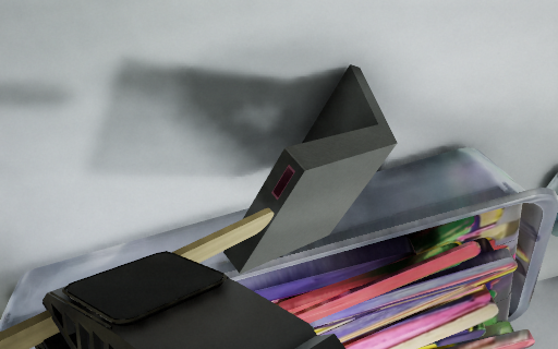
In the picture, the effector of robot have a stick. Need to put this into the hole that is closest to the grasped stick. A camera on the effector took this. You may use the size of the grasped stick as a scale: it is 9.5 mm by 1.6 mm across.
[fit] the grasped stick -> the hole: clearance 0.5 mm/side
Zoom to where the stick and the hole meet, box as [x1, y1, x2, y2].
[160, 80, 350, 270]
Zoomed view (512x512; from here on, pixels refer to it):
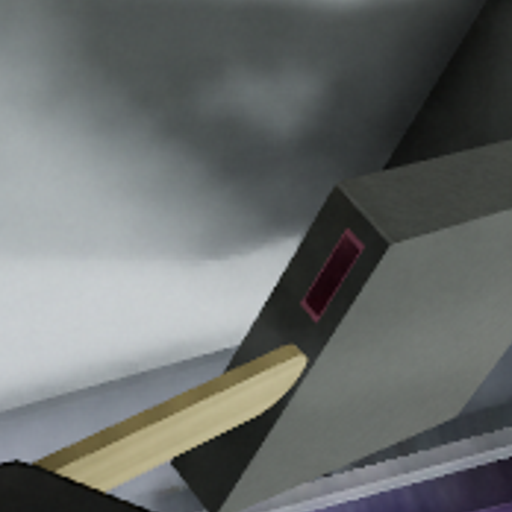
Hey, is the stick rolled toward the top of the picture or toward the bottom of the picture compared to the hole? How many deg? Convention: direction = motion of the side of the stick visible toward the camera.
down, 1 degree
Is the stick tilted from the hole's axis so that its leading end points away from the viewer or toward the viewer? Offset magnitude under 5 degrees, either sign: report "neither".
neither
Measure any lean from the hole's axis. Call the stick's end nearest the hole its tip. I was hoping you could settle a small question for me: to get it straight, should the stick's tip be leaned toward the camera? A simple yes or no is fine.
Yes
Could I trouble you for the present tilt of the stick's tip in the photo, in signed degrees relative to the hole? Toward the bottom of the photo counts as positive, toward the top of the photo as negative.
-4°
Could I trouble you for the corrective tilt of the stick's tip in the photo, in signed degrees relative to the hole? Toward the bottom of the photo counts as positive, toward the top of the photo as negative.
+4°
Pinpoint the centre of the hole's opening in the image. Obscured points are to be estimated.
[331, 276]
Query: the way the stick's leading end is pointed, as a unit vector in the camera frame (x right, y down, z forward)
[0.62, -0.26, 0.74]
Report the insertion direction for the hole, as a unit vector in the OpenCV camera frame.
[0.68, -0.20, 0.71]
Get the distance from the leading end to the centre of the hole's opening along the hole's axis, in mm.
8 mm
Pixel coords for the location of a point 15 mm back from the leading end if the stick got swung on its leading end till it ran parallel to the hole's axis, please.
[187, 408]
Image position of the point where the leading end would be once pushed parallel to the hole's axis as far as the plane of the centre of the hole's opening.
[347, 350]
